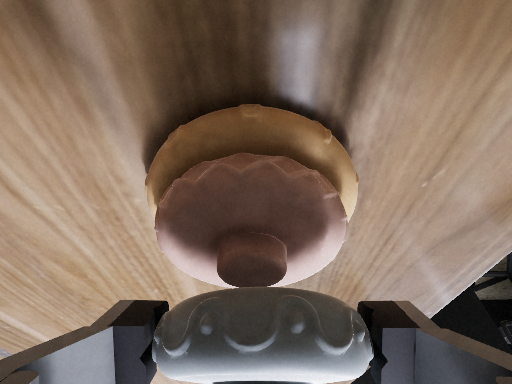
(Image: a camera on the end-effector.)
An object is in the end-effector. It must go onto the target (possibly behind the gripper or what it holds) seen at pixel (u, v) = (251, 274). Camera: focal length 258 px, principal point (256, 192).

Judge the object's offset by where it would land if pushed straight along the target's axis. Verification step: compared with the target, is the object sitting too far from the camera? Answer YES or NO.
NO
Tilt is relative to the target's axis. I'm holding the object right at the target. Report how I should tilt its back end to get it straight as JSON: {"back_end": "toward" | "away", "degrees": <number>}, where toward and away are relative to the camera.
{"back_end": "toward", "degrees": 7.1}
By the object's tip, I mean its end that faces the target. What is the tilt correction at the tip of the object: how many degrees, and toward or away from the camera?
7.1° away from the camera
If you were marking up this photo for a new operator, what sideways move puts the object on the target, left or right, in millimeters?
Left, 3.1 mm
